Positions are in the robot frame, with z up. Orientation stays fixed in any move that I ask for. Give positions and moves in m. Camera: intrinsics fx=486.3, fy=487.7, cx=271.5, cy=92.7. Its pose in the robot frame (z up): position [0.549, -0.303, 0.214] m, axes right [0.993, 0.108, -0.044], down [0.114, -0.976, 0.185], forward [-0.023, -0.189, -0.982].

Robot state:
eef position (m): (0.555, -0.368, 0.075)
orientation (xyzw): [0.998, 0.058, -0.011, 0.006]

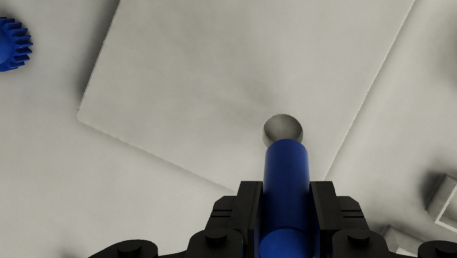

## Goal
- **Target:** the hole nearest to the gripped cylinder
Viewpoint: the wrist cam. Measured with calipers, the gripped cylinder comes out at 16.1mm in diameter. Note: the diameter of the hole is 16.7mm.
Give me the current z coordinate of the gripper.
0.075 m
